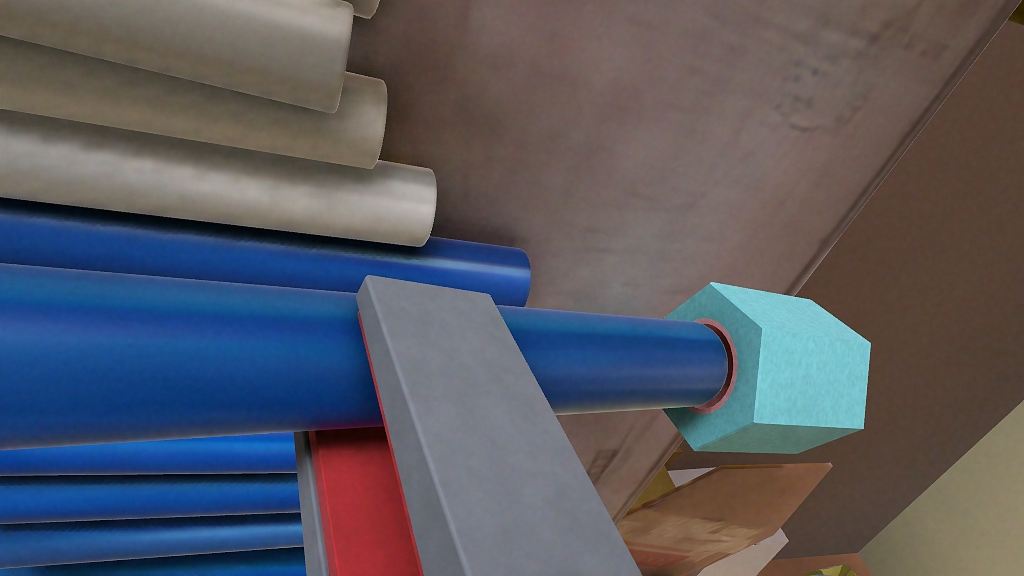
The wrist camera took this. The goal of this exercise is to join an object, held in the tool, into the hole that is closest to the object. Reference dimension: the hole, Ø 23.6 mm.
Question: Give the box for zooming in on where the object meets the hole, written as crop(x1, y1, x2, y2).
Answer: crop(440, 140, 830, 530)
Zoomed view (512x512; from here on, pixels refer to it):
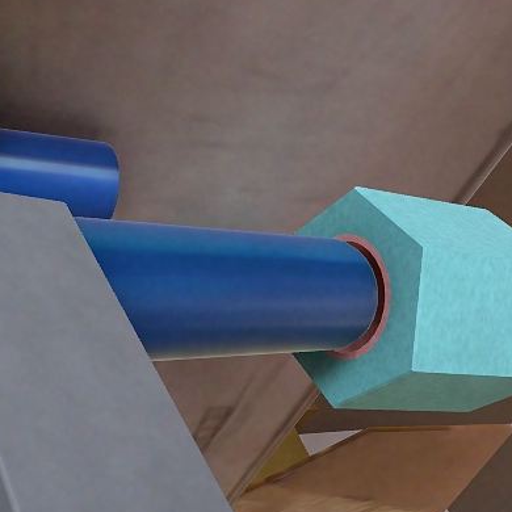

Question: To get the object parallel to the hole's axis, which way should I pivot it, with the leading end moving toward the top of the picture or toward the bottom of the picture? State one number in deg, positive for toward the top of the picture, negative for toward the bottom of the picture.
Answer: -3

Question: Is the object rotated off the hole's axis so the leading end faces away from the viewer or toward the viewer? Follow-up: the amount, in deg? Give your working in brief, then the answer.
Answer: If it were straight, the object would be seen about 49° from end-on
It's seen about 34° from end-on
Its tail end leans 49 - 34 = 15° toward the viewer, so its leading end points away from the viewer
=> Away, 15°

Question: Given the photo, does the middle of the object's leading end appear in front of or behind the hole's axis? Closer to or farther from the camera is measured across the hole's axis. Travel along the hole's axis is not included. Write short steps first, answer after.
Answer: Leading end at (330, 293), hole at (343, 296)
Gap along the axis ≈ 5.1 mm
Pushed straight in, it lands at (349, 295)
Its miss has a component of 5.8 px toward the viewer
Scale that way ≈ 3.35 px/mm
Offset = 5.8 / 3.35 = 1.7 mm
=> In front

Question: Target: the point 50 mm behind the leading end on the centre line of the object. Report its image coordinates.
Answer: (155, 291)

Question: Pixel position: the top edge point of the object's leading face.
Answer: (332, 238)

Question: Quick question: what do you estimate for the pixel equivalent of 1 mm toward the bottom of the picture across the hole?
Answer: 4.7

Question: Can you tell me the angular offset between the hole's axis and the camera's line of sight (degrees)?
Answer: 48°

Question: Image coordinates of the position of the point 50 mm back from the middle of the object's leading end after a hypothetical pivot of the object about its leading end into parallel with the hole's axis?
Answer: (116, 271)

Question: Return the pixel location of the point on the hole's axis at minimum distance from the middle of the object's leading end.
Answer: (324, 294)
